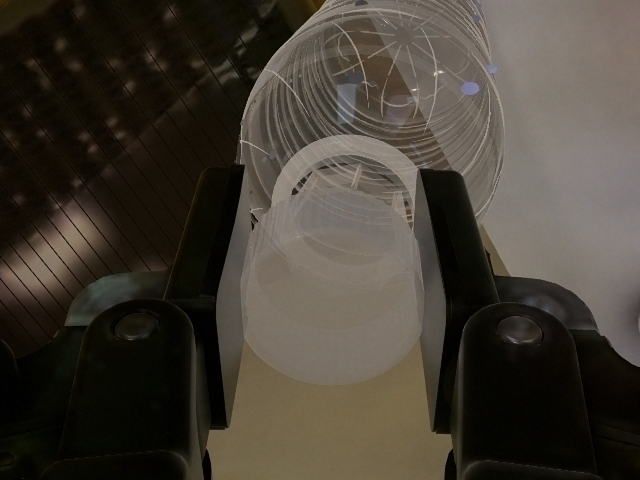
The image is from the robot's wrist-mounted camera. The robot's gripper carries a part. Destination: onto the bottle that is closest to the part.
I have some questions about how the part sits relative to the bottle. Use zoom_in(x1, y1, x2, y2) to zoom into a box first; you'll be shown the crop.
zoom_in(180, 70, 520, 410)
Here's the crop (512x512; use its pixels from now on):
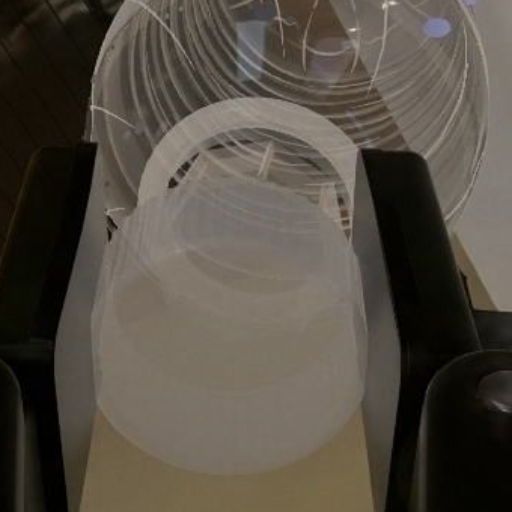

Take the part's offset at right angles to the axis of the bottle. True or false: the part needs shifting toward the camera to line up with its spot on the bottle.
False

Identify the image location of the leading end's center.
[229, 296]

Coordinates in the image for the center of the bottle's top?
[244, 259]

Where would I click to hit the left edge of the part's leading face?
[98, 265]

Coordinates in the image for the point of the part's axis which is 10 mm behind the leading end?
[227, 347]

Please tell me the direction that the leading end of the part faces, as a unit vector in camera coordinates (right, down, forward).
[0.04, -0.49, 0.87]

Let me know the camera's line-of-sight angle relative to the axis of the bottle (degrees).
27°

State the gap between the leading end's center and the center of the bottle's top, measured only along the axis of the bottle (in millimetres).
14.7 mm

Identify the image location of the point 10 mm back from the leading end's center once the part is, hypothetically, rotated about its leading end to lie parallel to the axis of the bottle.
[215, 342]

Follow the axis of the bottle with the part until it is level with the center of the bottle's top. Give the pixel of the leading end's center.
[247, 238]
